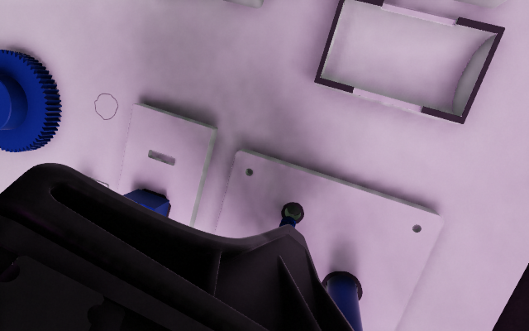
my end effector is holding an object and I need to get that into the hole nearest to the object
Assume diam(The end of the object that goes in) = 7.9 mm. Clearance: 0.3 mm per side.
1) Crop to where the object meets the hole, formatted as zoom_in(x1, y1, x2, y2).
zoom_in(230, 160, 330, 260)
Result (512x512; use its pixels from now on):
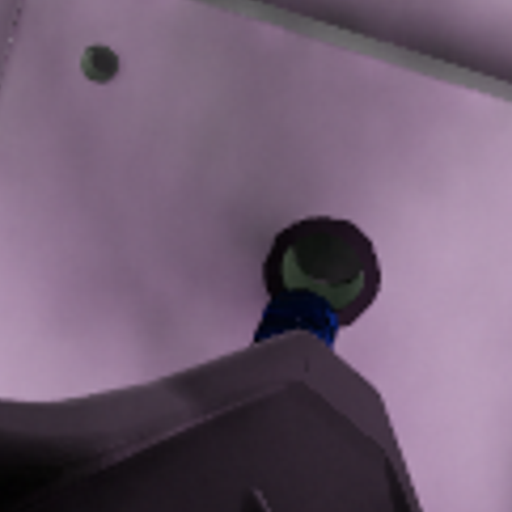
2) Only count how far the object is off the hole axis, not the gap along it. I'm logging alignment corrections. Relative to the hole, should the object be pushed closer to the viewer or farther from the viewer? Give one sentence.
It should be pushed closer to the viewer.
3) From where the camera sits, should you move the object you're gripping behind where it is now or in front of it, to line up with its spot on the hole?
In front
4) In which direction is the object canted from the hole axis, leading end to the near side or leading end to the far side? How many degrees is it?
Hard to tell from this view: probably between 18° to the near side and 21° to the far side. I'd look again from closer, or from another side.
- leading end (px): (300, 321)
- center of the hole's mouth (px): (322, 273)
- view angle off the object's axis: 30°
